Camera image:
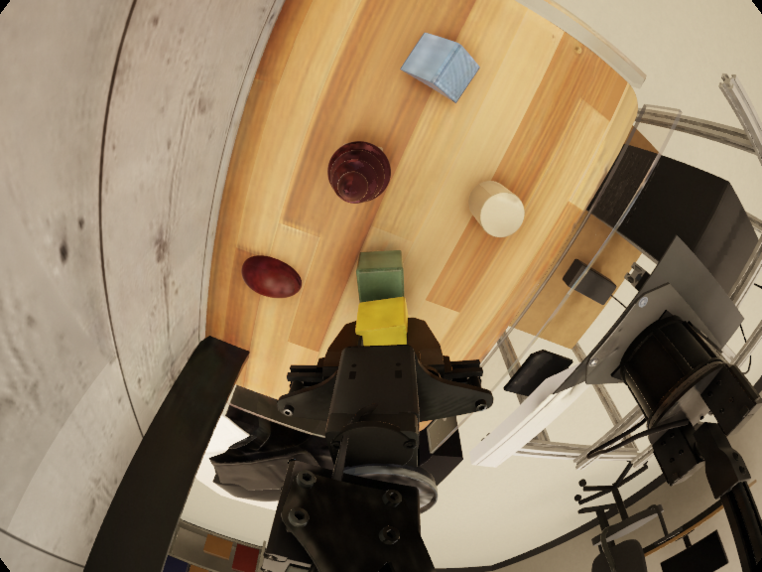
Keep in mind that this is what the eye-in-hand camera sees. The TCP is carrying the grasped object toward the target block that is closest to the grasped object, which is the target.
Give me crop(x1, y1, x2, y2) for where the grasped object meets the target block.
crop(320, 240, 460, 380)
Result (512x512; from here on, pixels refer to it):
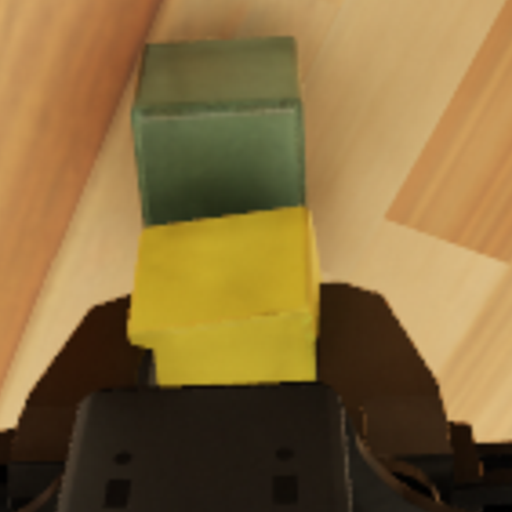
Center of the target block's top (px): (226, 255)
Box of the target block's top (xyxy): [128, 103, 311, 383]
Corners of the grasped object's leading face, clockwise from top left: (139, 226), (309, 202), (331, 333), (174, 353)
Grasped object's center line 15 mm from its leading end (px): (237, 336)
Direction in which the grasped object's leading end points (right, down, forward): [0.02, -0.52, 0.85]
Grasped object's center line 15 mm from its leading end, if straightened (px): (238, 335)
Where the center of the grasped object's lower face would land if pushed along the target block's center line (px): (238, 254)
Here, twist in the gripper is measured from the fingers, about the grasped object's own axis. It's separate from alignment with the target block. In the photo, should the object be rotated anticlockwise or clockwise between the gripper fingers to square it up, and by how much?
It should be rotated 7° clockwise between the fingers.
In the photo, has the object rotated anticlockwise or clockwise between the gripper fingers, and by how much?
It has rotated 7° anticlockwise between the fingers.
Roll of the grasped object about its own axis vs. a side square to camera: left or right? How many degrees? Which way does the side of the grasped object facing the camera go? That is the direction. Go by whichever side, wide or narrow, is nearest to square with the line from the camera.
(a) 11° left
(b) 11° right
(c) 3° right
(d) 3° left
a
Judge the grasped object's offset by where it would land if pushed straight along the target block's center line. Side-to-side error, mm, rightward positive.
2.2 mm
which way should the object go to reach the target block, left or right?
left
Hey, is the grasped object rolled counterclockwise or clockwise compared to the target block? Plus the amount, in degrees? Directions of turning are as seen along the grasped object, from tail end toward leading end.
7° counterclockwise
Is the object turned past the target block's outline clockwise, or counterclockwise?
counterclockwise
